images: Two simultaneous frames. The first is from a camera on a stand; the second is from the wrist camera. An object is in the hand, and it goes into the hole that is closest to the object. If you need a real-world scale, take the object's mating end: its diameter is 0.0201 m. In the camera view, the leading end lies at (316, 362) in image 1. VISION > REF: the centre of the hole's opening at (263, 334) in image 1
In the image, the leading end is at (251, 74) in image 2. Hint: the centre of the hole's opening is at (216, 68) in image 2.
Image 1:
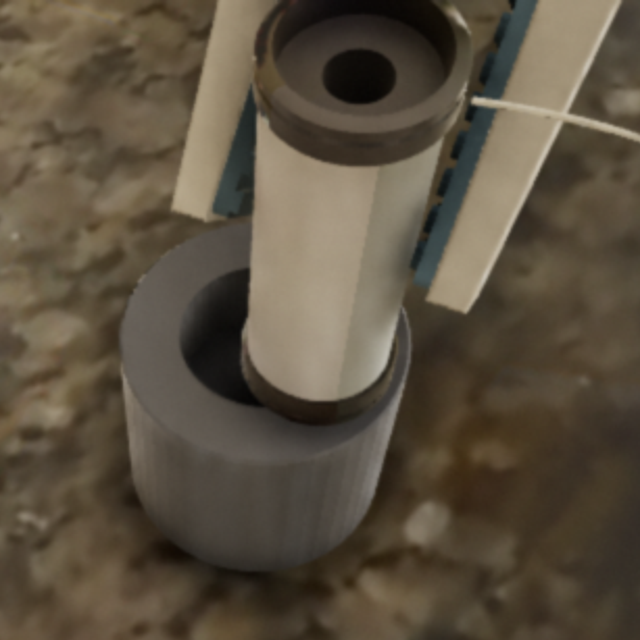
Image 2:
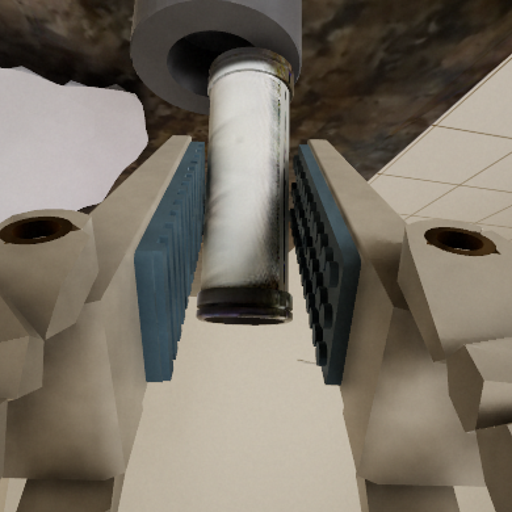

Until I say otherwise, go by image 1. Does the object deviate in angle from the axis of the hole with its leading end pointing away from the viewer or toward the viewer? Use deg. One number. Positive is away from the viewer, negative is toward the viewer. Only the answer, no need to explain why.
+2

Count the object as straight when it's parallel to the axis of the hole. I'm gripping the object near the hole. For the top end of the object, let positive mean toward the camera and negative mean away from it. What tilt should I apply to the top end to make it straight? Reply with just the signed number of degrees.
-2

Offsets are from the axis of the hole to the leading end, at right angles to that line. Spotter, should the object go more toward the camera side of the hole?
No
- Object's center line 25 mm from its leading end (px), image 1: (333, 255)
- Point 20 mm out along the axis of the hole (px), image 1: (271, 245)
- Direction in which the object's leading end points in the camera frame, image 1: [0.07, 0.46, 0.88]
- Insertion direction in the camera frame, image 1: [0.06, 0.50, 0.87]
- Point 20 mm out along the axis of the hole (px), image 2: (212, 144)
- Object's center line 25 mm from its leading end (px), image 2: (248, 171)
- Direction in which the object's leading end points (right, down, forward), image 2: [0.02, -0.97, 0.23]
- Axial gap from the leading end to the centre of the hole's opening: 0.3 mm
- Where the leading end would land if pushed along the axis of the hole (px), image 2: (251, 73)
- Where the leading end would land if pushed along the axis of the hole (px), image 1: (316, 363)

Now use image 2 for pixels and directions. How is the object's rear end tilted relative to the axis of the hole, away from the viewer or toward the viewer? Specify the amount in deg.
2 degrees away
